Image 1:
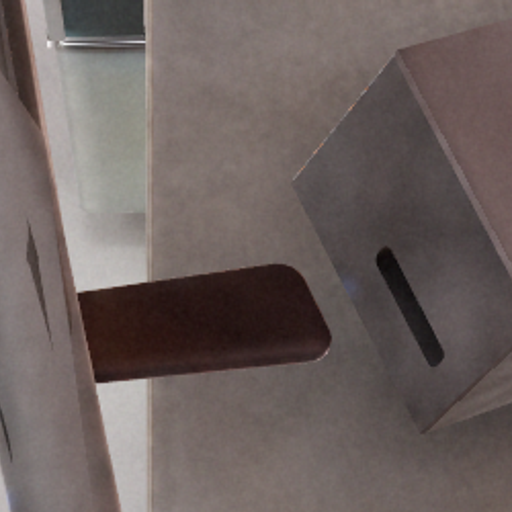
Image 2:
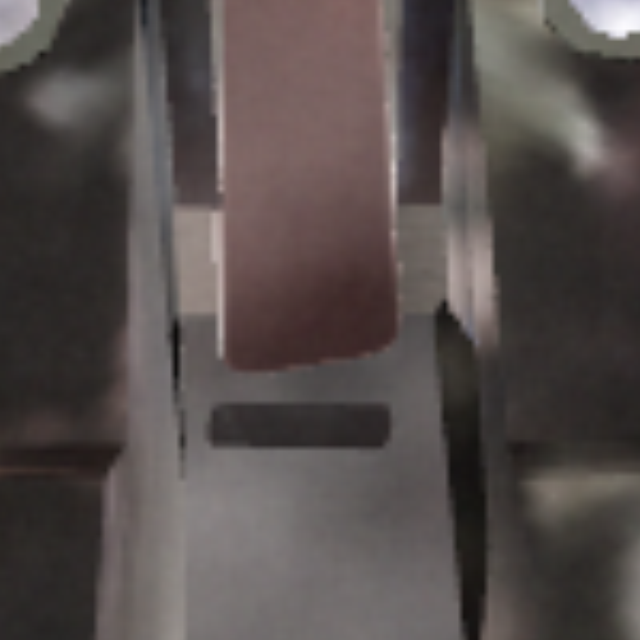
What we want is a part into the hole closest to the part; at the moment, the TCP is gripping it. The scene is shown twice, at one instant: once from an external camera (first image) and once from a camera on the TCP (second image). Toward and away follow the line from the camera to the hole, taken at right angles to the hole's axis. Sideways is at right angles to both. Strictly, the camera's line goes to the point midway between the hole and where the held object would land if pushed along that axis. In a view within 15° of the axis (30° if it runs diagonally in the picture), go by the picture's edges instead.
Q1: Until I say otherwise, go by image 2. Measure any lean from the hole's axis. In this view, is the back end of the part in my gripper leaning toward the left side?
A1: No
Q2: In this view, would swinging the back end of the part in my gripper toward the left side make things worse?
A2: No
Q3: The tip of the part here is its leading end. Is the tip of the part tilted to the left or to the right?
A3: The tip is tilted to the left.
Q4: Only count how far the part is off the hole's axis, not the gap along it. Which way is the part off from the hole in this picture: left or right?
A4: right
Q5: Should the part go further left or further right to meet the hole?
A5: left
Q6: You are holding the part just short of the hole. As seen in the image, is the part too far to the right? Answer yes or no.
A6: Yes
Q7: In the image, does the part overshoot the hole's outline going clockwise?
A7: No.
